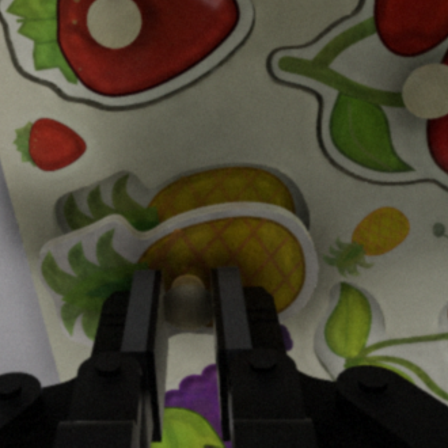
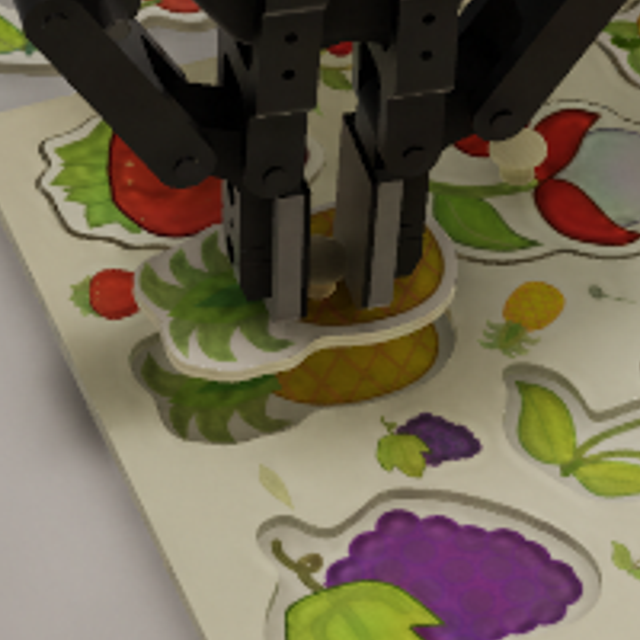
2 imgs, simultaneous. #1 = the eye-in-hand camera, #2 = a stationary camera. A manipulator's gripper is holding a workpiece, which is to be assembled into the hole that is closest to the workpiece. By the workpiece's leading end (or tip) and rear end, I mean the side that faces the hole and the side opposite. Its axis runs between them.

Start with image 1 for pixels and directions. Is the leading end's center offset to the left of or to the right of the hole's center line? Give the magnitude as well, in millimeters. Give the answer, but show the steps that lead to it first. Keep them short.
Leading end at [177, 271], hole at [180, 234]
Gap along the axis ≈ 20.4 mm
Pushed straight in, it lands at [183, 234]
Its miss has a component of 3.1 px to the right
Scale that way ≈ 3.66 px/mm
Offset = 3.1 / 3.66 = 0.8 mm
=> 0.8 mm right
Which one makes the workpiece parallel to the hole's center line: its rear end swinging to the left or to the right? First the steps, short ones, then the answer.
Leading end at [177, 271]
10 mm back along its center line: [177, 295]
If it were straight, that would be at [174, 291]
The difference has a component of 3.7 px to the right
At about 4.23 px/mm, that's 3.7 / 4.23 = 0.9 mm
Its rear end leans asin(0.9 / 10) = 5° that way, so its leading end points to the left
=> Left
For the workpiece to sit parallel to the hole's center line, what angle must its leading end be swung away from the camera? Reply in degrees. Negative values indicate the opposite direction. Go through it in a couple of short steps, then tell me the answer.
Leading end at [177, 271]
10 mm back along its center line: [177, 295]
If it were straight, that would be at [174, 291]
The difference has a component of 3.0 px further from the camera
At about 3.62 px/mm, that's 3.0 / 3.62 = 0.8 mm
Its rear end leans asin(0.8 / 10) = 5° that way, so its leading end points nearer to the camera
=> 5
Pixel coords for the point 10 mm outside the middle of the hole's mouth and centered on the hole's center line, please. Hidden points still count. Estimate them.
[177, 251]
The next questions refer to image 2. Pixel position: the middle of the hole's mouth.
[299, 355]
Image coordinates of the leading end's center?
[300, 287]
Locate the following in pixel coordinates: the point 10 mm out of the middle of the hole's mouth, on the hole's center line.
[297, 322]
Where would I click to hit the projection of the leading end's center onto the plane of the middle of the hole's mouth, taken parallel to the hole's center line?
[303, 354]
